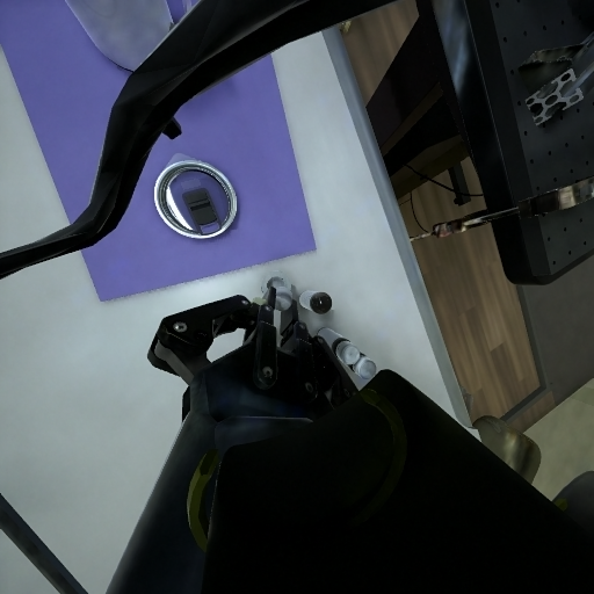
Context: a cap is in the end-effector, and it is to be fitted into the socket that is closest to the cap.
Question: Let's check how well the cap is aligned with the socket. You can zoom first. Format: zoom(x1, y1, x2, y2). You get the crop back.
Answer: zoom(210, 230, 330, 350)
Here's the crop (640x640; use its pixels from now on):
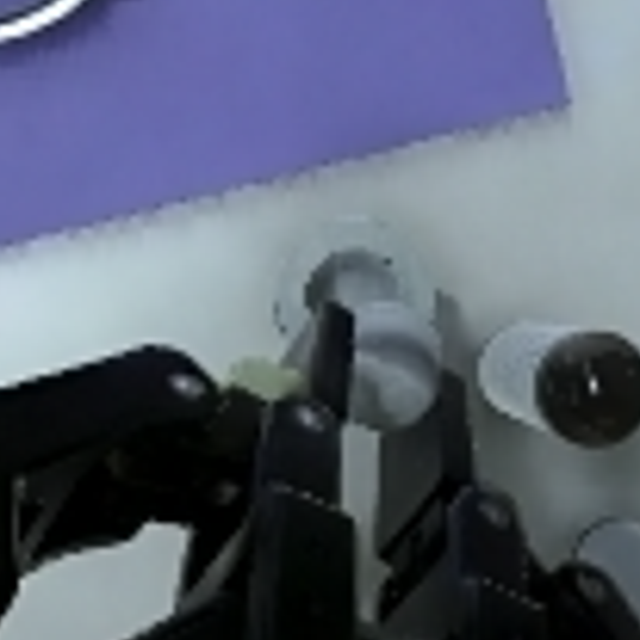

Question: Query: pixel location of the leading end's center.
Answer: (386, 348)

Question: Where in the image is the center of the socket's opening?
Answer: (356, 297)

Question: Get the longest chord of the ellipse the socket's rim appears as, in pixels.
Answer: 100 px

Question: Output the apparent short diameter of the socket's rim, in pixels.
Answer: 98 px

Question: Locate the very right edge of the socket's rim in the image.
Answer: (406, 297)

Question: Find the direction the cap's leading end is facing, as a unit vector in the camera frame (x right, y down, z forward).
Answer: [-0.04, -0.53, 0.85]

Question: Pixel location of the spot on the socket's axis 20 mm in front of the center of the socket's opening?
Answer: (366, 297)

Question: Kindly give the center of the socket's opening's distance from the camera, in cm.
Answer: 21.1 cm

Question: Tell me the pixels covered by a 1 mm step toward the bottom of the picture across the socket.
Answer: 4.5

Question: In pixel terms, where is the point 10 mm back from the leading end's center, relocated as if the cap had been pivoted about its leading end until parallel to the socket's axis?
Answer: (392, 351)

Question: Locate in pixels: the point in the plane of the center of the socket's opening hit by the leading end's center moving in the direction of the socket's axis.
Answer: (369, 342)

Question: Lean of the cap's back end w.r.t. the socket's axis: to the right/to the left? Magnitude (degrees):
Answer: left, 8 degrees

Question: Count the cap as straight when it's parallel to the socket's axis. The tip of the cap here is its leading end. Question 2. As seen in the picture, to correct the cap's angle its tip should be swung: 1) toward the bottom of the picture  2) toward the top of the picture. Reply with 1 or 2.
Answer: 1

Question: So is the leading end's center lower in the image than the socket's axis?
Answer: yes

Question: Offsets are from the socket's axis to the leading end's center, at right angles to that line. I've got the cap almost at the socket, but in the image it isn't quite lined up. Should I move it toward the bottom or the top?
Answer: top
